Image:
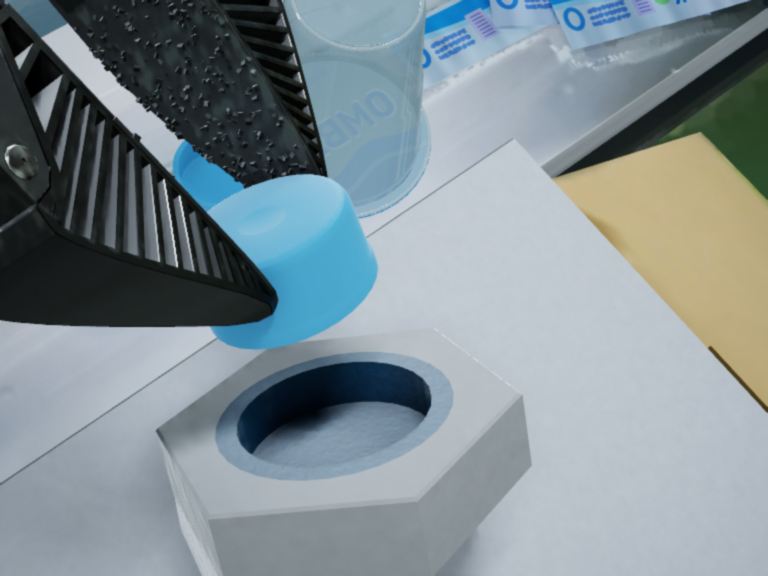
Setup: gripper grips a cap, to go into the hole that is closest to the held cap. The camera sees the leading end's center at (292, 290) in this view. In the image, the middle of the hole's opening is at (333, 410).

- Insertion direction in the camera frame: [0.16, 0.90, 0.41]
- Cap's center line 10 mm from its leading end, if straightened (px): (282, 241)
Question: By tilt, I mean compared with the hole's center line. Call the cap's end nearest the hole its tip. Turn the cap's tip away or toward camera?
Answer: toward
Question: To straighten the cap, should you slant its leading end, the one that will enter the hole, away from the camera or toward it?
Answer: toward
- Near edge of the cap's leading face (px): (305, 339)
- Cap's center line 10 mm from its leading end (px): (274, 247)
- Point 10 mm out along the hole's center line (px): (324, 366)
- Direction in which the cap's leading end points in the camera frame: [0.30, 0.78, 0.54]
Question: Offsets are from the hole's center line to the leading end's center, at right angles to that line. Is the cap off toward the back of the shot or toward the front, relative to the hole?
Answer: Toward the back
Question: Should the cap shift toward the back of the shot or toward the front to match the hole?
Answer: Toward the front
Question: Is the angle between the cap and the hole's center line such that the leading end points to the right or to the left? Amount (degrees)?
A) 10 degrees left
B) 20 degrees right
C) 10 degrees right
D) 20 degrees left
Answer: C
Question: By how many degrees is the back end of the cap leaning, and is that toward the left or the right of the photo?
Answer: 10°, toward the left.
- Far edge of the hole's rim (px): (323, 366)
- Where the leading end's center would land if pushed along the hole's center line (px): (319, 410)
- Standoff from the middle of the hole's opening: 26.4 mm
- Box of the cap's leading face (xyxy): [209, 237, 377, 349]
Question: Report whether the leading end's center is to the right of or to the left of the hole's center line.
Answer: Left
